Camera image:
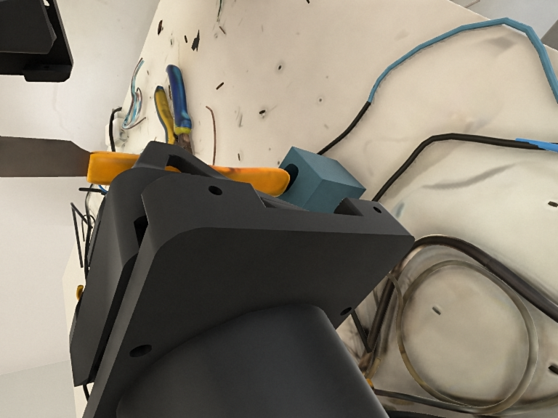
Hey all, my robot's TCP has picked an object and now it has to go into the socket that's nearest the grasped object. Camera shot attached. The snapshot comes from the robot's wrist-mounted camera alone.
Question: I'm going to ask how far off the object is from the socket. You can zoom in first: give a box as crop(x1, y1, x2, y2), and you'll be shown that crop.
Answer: crop(210, 140, 320, 250)
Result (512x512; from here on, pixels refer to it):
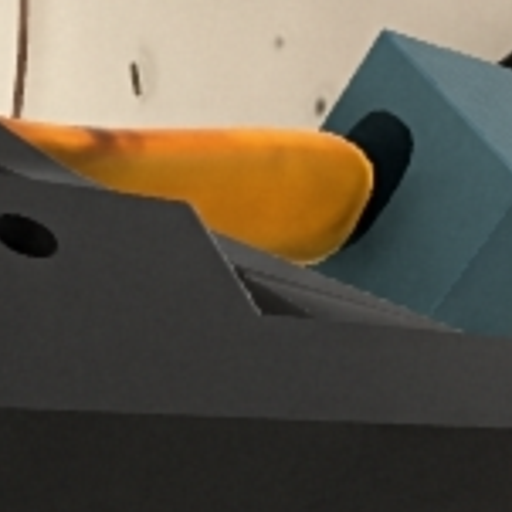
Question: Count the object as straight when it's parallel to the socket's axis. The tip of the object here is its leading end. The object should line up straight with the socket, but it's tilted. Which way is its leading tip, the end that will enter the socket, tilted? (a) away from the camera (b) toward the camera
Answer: b
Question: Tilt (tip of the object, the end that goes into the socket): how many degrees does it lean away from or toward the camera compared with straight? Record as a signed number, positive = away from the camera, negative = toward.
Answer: -2°
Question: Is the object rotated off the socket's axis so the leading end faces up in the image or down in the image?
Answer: Up
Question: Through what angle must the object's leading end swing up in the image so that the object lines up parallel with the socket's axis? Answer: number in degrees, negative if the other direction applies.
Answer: -5
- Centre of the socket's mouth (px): (358, 180)
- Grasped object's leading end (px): (348, 203)
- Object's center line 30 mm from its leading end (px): (156, 189)
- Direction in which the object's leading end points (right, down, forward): [0.75, 0.00, 0.67]
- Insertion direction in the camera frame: [0.71, 0.08, 0.70]
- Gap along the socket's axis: 1.3 mm
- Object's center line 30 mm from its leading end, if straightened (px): (164, 167)
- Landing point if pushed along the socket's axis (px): (355, 204)
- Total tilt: 5 deg
